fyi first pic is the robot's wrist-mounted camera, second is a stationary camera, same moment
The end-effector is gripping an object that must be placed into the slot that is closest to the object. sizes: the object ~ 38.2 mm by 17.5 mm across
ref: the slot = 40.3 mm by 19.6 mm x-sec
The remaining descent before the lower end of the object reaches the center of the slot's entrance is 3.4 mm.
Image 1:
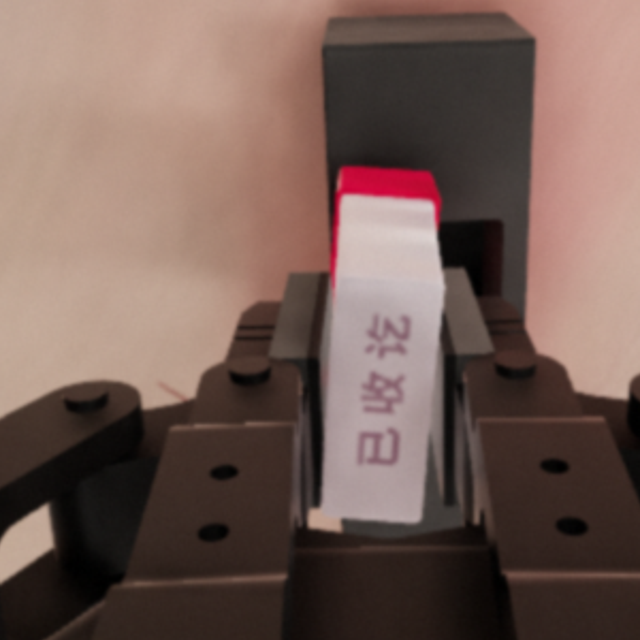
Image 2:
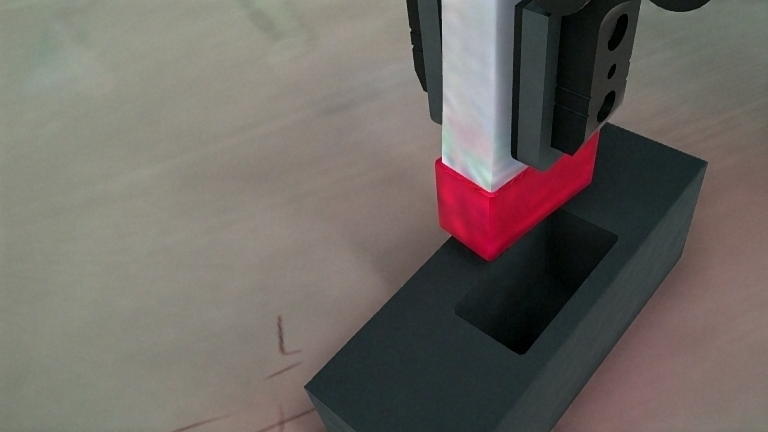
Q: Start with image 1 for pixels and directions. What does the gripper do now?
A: Tilt the object's rear end 5.3° away from the camera, pivoting on its leading end. Turn it 6.3° counterclockwise, as seen from its rear end. Shift the object 13 mm right and 14 mm away from the camera. Then slide it straight in.
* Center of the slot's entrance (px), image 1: (451,316)
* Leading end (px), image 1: (377,265)
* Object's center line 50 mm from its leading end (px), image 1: (380,363)
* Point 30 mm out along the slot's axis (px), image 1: (467,389)
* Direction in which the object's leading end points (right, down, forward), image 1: [0.03, -0.27, 0.96]
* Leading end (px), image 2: (516,203)
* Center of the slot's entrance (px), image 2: (537,273)
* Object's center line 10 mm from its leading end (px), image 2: (518,173)
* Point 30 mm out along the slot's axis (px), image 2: (538,185)
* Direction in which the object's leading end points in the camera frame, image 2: [0.10, 0.71, 0.70]
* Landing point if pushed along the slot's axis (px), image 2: (516,212)
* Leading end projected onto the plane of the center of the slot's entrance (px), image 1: (377,258)

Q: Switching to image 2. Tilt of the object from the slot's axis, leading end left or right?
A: Left
